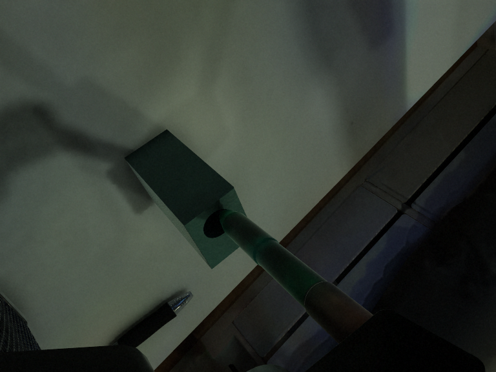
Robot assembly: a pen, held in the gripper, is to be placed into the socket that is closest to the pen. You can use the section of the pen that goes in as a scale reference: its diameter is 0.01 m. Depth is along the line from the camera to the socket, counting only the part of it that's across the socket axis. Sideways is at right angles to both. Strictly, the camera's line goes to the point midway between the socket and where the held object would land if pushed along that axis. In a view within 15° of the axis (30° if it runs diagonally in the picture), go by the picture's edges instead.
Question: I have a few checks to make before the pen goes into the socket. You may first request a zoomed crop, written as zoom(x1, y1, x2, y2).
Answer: zoom(170, 150, 290, 270)
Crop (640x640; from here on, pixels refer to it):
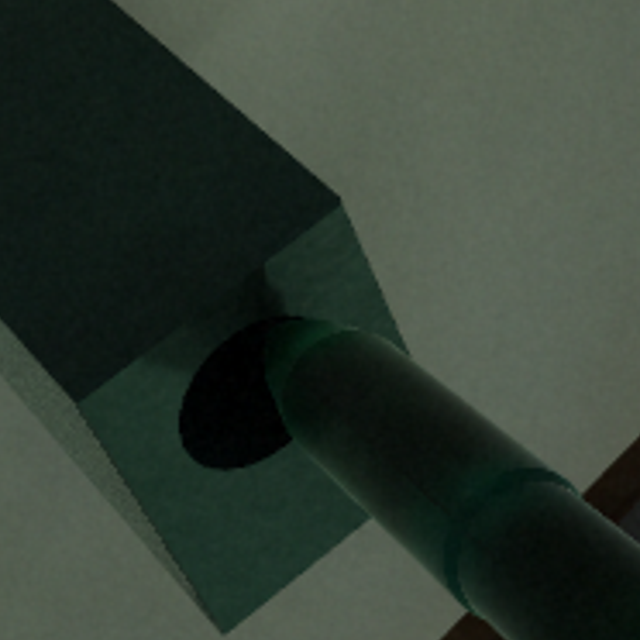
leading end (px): (282, 340)
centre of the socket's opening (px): (257, 393)
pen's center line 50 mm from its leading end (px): (580, 597)
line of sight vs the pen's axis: 27°
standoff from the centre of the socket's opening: 1.5 mm
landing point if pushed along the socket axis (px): (271, 329)
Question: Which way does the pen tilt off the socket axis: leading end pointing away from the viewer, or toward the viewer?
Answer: away
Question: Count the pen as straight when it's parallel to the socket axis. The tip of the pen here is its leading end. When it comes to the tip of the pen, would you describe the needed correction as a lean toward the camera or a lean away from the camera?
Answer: Toward
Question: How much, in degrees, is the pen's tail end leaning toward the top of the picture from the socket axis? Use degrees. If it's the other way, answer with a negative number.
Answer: 1
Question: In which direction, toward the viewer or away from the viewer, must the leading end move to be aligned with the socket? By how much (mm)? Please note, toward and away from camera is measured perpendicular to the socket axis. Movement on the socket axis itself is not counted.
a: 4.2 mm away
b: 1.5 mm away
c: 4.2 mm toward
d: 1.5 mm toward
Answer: a
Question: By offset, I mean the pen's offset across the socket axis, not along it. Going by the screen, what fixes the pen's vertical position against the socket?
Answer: Bring it lower
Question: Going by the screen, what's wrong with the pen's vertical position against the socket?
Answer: It's high
